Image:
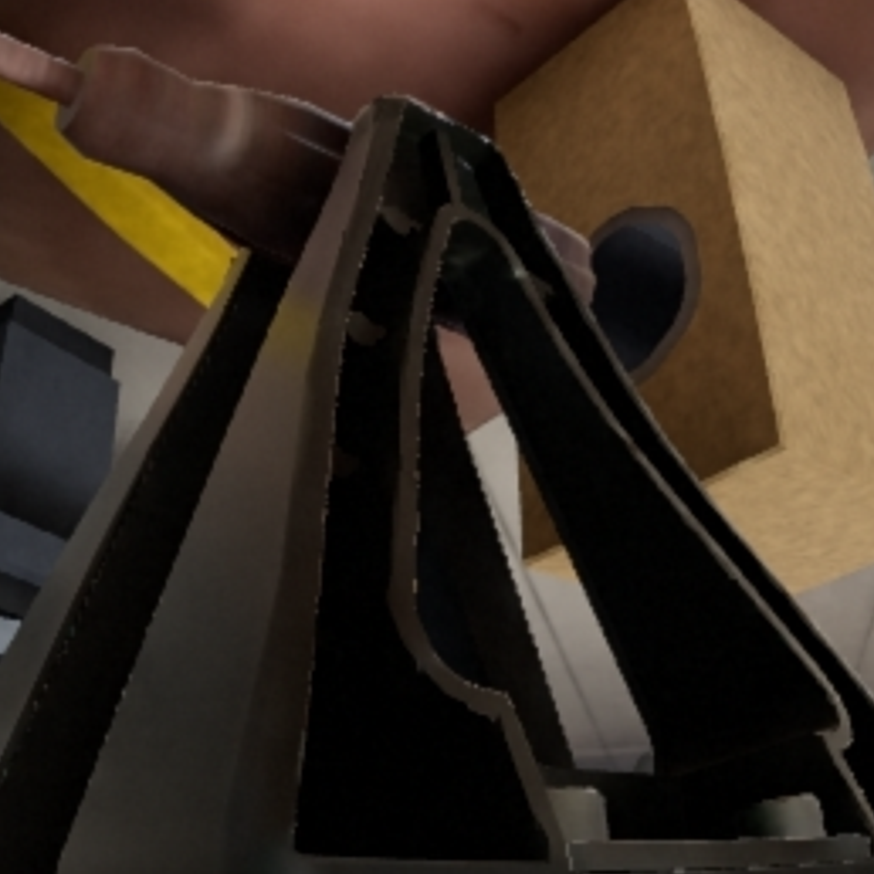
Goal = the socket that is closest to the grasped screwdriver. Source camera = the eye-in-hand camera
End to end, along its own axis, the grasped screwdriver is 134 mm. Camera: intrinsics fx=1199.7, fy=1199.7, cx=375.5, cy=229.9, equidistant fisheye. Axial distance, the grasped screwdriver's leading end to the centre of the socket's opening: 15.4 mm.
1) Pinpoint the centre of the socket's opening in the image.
(622,299)
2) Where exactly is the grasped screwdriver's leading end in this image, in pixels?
(560,300)
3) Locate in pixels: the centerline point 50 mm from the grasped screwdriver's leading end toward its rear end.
(127,112)
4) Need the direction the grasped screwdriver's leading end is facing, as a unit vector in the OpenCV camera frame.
[0.80, 0.34, 0.50]
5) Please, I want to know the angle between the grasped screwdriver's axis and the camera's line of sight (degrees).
51°
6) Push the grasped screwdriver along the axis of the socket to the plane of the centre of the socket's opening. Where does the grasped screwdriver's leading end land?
(657,346)
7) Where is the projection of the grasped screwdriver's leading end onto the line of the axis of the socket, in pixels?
(527,252)
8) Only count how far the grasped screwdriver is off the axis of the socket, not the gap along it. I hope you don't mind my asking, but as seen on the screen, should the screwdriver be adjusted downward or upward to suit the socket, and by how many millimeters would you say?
Upward, 3 mm
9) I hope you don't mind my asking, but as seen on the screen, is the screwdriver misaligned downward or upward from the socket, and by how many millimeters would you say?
Downward, 3 mm
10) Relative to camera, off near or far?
Near
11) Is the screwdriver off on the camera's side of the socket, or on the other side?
the camera's side
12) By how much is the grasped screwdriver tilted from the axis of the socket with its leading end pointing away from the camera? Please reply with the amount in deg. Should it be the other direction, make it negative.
1
